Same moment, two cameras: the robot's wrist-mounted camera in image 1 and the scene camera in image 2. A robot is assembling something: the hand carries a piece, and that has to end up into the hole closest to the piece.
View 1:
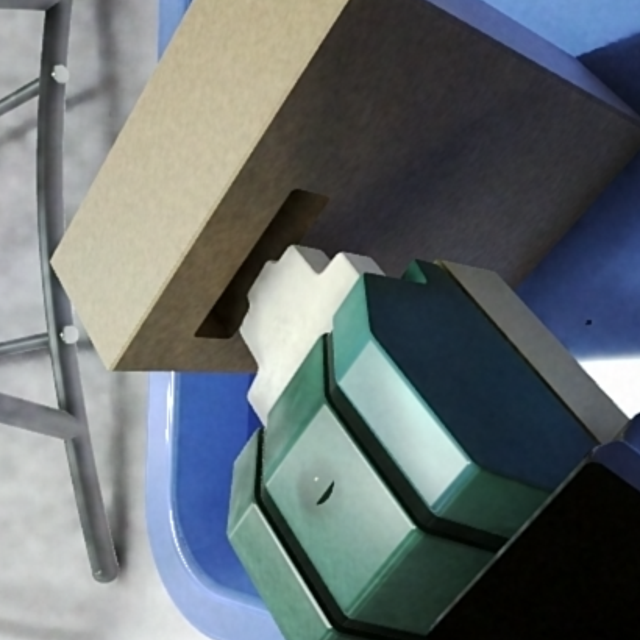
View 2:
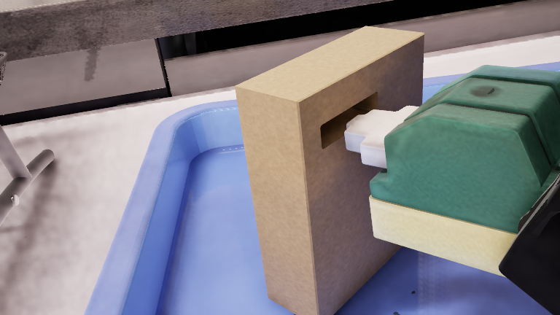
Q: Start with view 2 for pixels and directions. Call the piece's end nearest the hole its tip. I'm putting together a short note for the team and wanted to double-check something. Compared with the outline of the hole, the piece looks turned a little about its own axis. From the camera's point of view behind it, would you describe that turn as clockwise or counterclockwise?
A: Counterclockwise
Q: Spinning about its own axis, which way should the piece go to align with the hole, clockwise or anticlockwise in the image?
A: It should go clockwise.
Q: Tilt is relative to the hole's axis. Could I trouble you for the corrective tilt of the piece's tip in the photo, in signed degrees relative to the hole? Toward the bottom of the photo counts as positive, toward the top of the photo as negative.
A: -5°
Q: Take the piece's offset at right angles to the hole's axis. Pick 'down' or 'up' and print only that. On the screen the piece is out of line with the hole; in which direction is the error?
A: down
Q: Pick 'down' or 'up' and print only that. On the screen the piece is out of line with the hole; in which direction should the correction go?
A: up
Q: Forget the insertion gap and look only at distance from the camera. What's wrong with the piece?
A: Too far from the camera.
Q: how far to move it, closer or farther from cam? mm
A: closer, 0.7 mm
